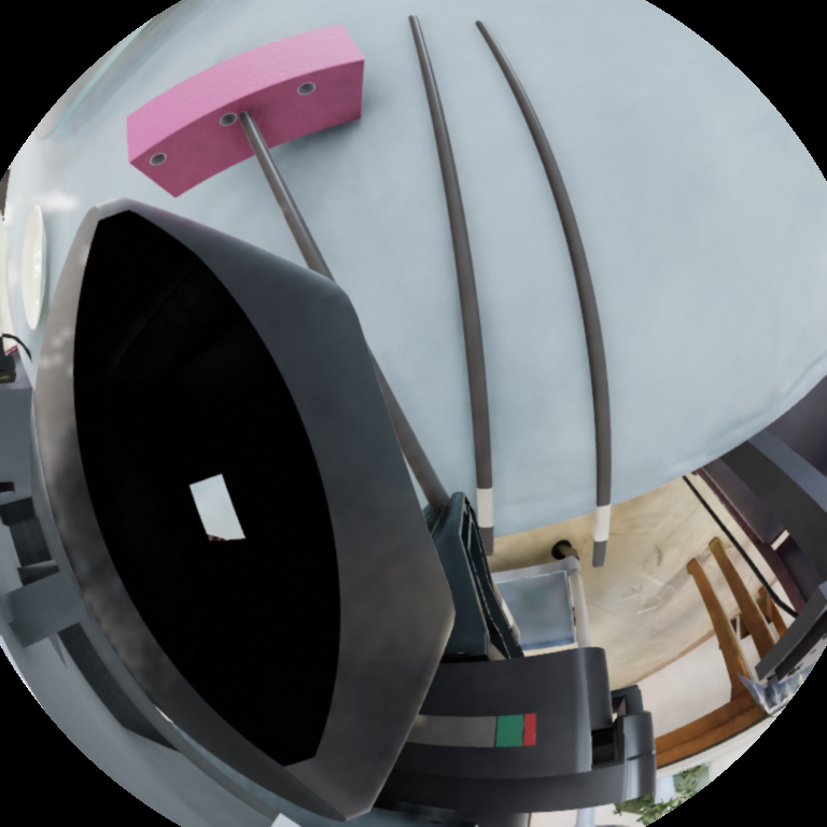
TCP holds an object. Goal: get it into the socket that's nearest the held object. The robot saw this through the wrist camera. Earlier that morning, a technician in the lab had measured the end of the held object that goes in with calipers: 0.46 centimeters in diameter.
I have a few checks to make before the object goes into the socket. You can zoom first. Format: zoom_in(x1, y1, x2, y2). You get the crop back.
zoom_in(190, 60, 300, 170)
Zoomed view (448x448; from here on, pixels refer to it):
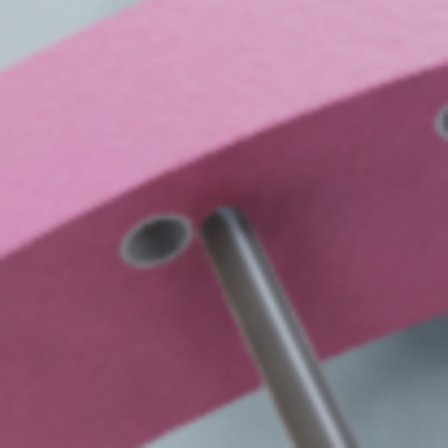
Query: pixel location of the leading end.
[218, 217]
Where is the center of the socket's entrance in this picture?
[156, 240]
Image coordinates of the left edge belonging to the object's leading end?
[195, 228]
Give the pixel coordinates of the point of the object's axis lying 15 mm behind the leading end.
[269, 326]
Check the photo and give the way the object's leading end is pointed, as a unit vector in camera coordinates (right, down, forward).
[-0.43, -0.85, -0.32]
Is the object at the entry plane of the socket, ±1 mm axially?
Yes
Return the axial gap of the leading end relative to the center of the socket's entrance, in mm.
0.8 mm
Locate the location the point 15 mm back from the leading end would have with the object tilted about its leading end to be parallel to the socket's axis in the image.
[252, 326]
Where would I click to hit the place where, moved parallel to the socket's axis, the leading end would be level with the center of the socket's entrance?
[217, 212]
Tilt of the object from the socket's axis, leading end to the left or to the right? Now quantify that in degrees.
Left, 5 deg
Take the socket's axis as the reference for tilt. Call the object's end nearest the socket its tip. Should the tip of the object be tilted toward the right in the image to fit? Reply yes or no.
yes
